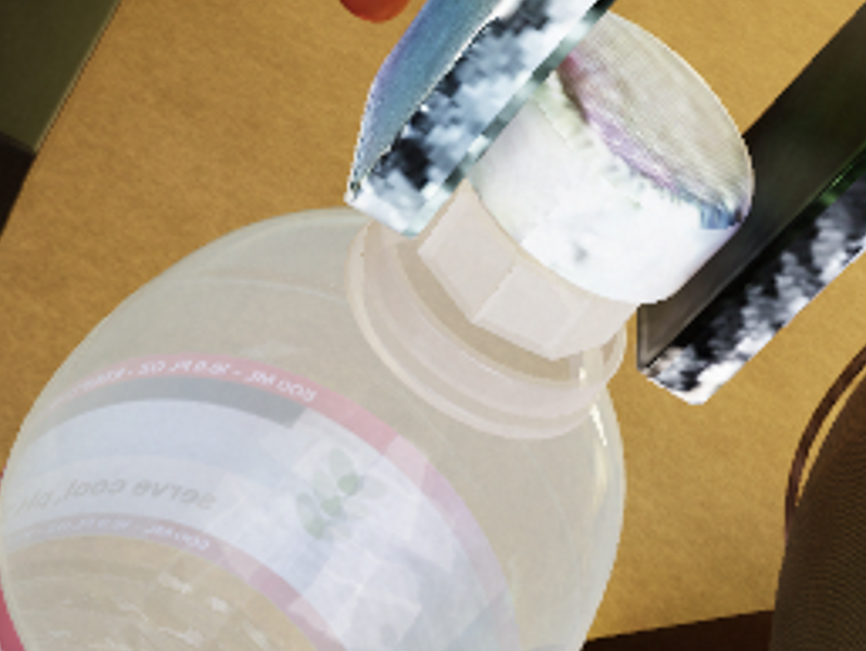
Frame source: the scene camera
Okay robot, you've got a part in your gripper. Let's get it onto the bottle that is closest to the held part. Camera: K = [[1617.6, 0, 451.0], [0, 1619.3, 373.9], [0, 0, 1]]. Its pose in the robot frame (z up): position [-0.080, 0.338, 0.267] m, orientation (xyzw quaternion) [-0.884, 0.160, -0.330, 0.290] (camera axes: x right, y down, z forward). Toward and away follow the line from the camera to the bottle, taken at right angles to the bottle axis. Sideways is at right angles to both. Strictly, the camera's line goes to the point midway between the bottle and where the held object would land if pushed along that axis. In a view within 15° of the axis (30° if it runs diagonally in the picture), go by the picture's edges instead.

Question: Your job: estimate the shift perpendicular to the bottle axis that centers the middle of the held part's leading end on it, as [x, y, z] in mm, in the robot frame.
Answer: [-1.8, -1.9, 0.0]
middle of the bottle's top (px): (558, 214)
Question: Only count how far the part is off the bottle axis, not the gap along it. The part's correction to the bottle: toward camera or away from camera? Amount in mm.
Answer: Toward camera, 2.5 mm.
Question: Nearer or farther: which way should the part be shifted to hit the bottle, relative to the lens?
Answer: Nearer
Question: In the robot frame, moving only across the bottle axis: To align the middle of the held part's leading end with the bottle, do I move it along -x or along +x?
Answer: -x
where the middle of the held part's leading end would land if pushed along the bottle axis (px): (561, 198)
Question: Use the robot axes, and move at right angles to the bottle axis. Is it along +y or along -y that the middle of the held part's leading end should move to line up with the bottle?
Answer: -y
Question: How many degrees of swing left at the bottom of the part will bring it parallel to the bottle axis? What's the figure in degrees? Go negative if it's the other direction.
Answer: -4
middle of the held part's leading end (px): (571, 185)
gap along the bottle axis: 1.7 mm
